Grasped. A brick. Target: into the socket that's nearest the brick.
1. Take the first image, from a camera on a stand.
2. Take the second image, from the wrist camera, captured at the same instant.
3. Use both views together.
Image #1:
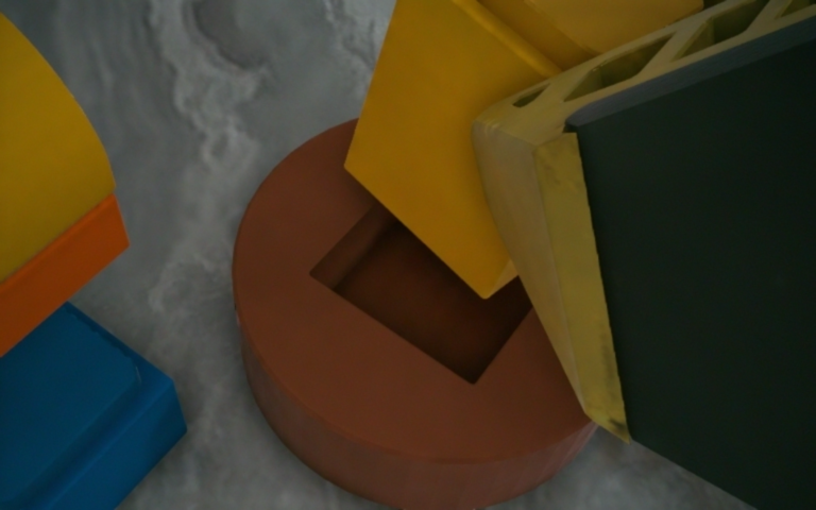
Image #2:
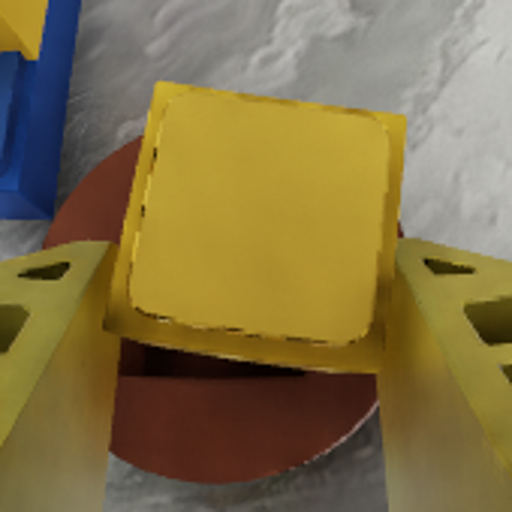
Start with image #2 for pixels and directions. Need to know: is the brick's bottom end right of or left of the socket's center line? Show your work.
Leading end at [255, 267], socket at [212, 289]
Gap along the axis ≈ 8.7 mm
Pushed straight in, it lands at [263, 278]
Its miss has a component of 51.9 px right
Scale that way ≈ 5.6 px/mm
Offset = 51.9 / 5.6 = 9.3 mm
=> Right

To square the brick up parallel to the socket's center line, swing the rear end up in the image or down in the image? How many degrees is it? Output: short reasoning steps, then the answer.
Leading end at [255, 267]
30 mm back along its center line: [260, 235]
If it were straight, that would be at [218, 213]
The difference has a component of 23.1 px down in the image
At about 7.38 px/mm, that's 23.1 / 7.38 = 3.1 mm
Its rear end leans asin(3.1 / 30) = 6° that way, so its leading end points up in the image
=> Up, 6°

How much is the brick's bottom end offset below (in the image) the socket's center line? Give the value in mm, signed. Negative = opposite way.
-1.4

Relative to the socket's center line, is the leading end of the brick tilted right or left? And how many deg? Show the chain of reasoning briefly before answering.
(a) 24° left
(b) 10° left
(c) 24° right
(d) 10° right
Leading end at [255, 267]
30 mm back along its center line: [260, 235]
If it were straight, that would be at [218, 213]
The difference has a component of 40.6 px right
At about 7.78 px/mm, that's 40.6 / 7.78 = 5.2 mm
Its rear end leans asin(5.2 / 30) = 10° that way, so its leading end points left
=> b

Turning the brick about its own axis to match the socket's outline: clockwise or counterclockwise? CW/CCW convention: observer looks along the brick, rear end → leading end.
Counterclockwise

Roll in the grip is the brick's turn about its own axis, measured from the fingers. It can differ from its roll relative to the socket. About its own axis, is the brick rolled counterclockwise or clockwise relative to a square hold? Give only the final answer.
Clockwise
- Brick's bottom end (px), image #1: [475, 190]
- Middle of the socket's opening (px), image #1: [445, 261]
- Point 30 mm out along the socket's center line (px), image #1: [471, 142]
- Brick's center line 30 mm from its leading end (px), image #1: [544, 49]
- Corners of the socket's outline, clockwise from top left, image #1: [421, 155], [576, 248], [473, 386], [307, 274]
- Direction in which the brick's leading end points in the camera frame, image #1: [-0.27, 0.61, 0.75]
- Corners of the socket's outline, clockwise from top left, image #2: [129, 207], [301, 198], [306, 376], [119, 376]
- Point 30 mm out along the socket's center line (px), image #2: [166, 245]
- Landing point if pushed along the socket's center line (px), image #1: [467, 221]

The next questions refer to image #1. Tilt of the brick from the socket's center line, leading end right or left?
Left
